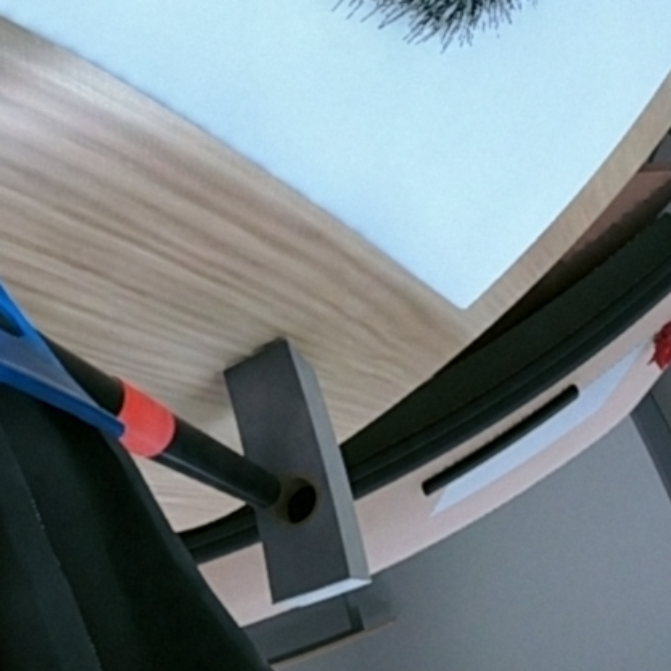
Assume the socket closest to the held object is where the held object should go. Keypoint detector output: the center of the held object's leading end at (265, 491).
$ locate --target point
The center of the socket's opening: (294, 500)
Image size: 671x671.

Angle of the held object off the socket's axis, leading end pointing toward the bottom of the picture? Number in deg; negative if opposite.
1

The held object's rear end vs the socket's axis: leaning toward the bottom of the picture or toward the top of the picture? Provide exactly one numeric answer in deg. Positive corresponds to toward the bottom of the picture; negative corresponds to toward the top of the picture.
-1

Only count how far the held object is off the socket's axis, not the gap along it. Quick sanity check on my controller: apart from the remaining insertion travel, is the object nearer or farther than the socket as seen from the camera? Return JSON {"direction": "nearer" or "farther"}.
{"direction": "farther"}

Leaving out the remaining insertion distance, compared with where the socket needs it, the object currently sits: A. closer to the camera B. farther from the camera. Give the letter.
B

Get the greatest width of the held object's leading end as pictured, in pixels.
38

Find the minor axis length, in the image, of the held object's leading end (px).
32

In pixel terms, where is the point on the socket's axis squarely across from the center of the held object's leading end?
(291, 498)

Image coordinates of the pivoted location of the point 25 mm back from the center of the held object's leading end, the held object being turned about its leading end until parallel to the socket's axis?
(237, 477)
